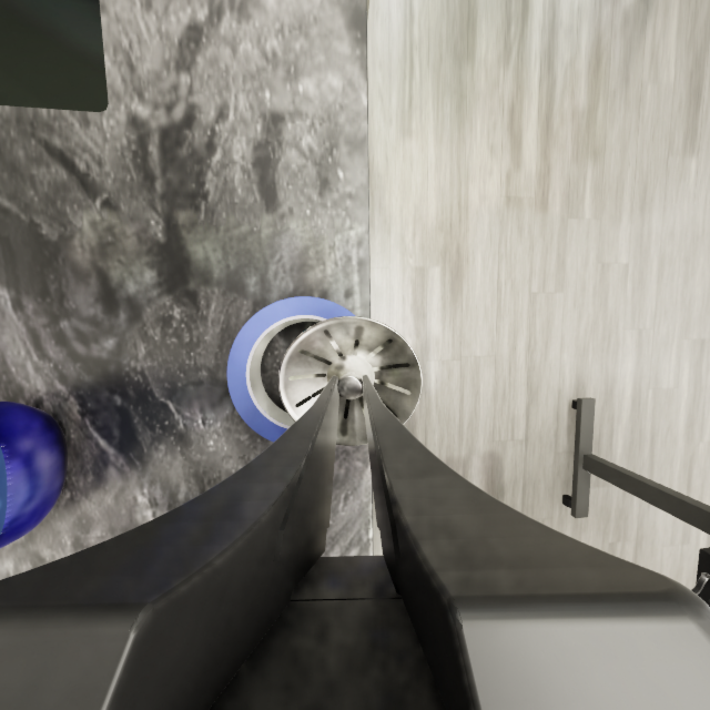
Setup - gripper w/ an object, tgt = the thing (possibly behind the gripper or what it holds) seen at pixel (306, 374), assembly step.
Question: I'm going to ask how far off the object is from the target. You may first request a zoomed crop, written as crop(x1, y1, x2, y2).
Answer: crop(160, 160, 520, 520)
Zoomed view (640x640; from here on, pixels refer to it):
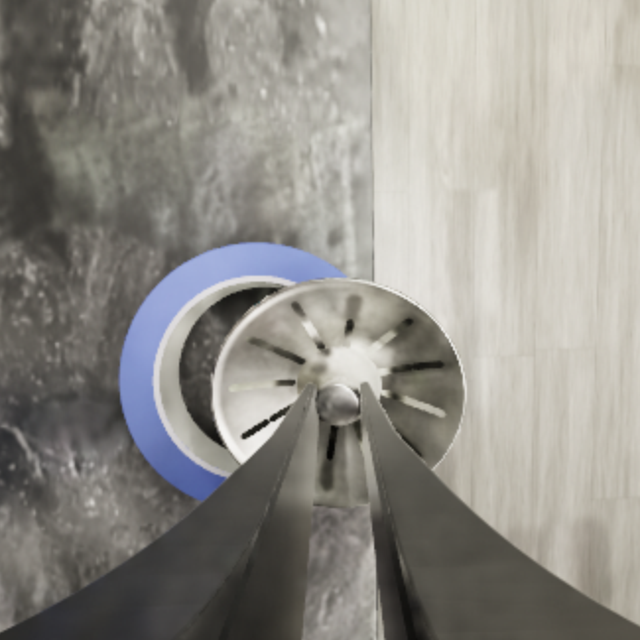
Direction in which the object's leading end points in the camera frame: [0.00, -0.35, 0.94]
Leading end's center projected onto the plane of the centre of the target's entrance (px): (336, 378)
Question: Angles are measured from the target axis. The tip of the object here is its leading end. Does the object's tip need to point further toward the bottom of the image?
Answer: Yes
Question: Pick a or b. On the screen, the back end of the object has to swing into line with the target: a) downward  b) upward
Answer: b
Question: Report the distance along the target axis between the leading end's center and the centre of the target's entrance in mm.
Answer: Unclear when looking along the axis: probably 3 to 20 mm. A side view would help.
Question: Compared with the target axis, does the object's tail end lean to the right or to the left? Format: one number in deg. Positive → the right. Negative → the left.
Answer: -5
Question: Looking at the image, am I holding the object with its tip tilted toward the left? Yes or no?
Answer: No
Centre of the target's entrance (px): (260, 381)
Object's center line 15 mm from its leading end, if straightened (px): (342, 391)
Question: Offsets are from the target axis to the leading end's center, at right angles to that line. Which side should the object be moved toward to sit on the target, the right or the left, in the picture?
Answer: left
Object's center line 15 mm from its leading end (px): (338, 403)
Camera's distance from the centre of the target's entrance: 15.9 cm
